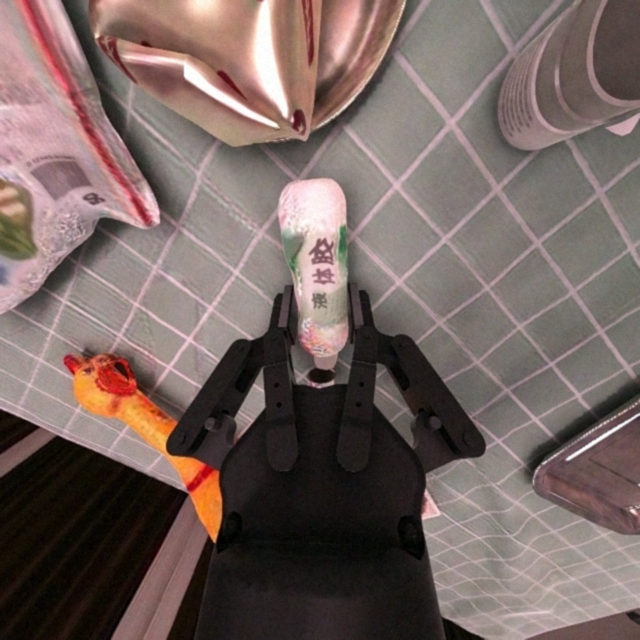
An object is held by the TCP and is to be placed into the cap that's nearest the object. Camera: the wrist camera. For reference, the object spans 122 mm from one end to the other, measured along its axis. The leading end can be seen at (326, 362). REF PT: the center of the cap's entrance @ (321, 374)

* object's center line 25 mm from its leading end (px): (323, 334)
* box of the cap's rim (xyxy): [309, 367, 333, 383]
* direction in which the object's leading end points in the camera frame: [0.09, 0.89, 0.45]
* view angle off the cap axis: 52°
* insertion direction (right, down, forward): [0.02, 0.92, 0.39]
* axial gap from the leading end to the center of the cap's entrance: 9.8 mm
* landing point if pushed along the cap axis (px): (326, 372)

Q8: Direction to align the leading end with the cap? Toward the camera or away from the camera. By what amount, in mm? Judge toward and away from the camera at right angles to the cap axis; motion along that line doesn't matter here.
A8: 2.9 mm toward

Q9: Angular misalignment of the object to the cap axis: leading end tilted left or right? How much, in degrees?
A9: 4° right

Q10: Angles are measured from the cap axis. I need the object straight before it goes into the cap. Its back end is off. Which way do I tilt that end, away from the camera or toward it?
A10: Away from the camera.

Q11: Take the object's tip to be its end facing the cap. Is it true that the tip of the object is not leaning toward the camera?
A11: Yes

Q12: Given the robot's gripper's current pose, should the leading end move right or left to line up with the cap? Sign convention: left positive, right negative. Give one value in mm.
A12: 4.2
